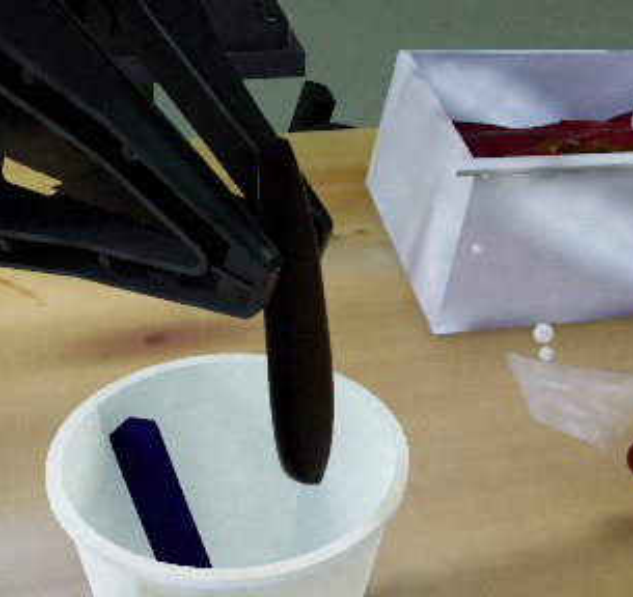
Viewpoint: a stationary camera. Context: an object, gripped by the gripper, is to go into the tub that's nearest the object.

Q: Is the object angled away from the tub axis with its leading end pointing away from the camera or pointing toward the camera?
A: away
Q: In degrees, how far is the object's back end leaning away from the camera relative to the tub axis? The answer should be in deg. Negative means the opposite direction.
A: -2
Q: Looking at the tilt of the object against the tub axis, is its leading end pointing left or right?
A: right
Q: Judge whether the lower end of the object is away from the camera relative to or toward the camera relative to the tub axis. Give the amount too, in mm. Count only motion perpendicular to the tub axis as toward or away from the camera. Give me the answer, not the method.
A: 20.0 mm toward
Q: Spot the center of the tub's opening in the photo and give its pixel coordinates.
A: (232, 454)
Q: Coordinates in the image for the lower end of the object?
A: (309, 478)
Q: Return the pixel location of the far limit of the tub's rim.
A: (236, 360)
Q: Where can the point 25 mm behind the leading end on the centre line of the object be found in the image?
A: (300, 377)
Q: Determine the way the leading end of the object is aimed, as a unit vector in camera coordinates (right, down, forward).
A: [-0.02, 0.82, 0.57]
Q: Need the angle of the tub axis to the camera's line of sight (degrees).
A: 51
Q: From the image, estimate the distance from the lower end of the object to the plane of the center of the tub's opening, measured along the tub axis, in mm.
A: 9.8
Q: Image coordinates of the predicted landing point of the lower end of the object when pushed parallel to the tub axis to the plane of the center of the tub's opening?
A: (308, 516)
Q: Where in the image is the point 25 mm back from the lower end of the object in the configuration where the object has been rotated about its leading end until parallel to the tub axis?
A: (312, 373)
